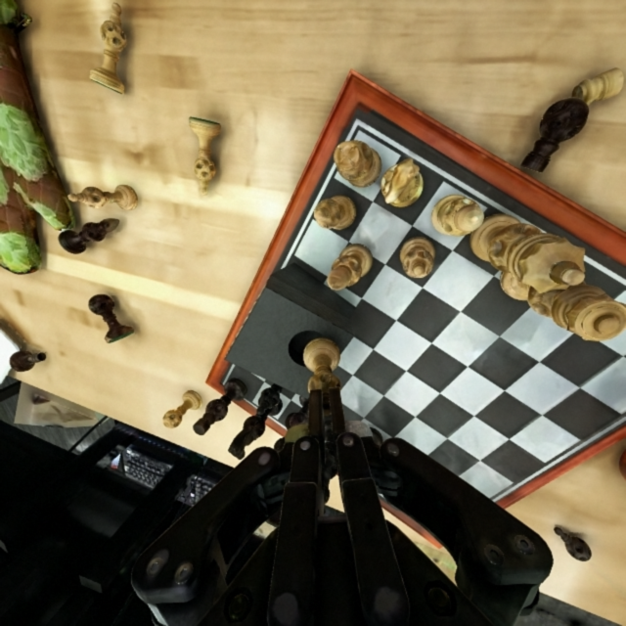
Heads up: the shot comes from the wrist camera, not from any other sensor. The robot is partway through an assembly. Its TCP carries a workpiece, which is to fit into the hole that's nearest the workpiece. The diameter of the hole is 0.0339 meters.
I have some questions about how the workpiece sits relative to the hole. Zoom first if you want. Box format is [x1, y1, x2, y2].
[230, 280, 390, 440]
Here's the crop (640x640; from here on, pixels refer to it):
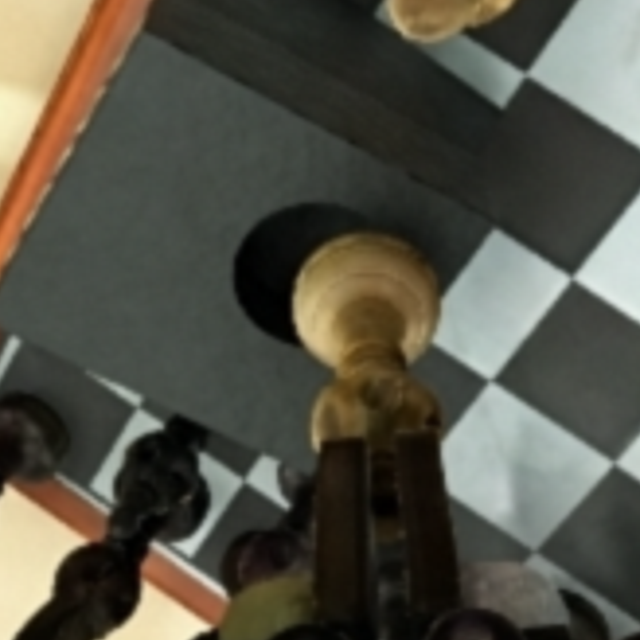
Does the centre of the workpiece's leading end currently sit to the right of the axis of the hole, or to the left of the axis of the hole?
right
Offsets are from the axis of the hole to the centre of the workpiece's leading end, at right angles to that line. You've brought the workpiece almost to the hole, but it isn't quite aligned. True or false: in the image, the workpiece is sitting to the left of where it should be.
False
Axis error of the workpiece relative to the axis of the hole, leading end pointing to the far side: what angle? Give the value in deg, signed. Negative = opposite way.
2.2
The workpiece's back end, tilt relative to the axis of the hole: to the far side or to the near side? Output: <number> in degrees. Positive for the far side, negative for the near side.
-2.2
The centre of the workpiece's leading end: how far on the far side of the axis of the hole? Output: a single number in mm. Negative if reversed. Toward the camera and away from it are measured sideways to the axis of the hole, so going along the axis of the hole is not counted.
0.5
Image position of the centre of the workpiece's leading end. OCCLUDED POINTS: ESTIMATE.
(366, 294)
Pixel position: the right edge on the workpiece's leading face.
(437, 292)
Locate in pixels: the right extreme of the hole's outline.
(400, 274)
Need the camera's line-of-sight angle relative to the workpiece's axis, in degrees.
29.0°
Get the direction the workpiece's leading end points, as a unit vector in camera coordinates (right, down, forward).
[-0.01, -0.36, 0.93]
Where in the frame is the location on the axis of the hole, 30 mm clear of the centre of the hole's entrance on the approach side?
(315, 362)
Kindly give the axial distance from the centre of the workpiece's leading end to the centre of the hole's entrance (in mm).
6.6 mm
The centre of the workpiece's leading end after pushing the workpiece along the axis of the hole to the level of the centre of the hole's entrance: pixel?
(364, 277)
